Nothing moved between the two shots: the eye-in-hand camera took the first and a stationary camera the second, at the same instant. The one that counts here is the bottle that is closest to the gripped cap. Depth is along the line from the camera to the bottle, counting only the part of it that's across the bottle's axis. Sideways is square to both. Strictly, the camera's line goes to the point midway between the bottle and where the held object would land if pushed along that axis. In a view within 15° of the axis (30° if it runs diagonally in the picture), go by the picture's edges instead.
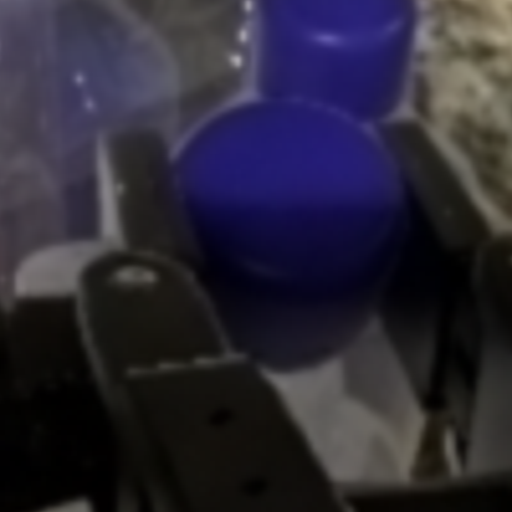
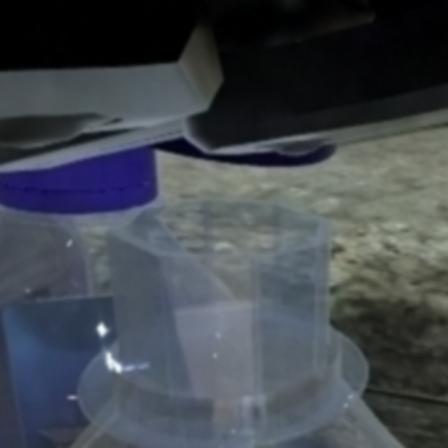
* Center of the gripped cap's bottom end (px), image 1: (268, 274)
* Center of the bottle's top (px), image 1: (258, 358)
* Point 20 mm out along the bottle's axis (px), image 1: (269, 256)
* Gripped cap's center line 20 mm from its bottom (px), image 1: (293, 184)
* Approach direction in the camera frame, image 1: [0.05, 0.73, 0.68]
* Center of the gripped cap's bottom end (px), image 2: (204, 118)
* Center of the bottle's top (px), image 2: (229, 224)
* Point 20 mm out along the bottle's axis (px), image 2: (223, 35)
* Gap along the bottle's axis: 10.8 mm
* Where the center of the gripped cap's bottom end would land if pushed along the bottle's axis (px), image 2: (208, 211)
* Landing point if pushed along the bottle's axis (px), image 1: (263, 327)

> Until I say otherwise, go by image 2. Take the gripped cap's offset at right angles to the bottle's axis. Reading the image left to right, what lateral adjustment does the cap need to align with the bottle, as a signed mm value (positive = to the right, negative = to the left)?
+2.1 mm

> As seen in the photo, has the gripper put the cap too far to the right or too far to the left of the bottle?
It has put it too far to the left.

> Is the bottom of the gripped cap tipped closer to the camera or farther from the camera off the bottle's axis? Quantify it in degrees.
Farther, 6.1°

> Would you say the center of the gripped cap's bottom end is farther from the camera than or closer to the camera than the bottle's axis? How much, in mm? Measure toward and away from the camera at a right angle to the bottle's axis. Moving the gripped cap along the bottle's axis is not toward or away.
Farther, 4.9 mm

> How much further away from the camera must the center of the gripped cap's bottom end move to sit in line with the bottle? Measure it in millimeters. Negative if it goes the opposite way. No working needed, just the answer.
-4.9

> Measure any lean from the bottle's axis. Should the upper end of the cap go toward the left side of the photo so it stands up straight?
Yes

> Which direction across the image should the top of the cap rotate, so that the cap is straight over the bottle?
Left

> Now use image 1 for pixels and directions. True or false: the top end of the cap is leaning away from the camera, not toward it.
False
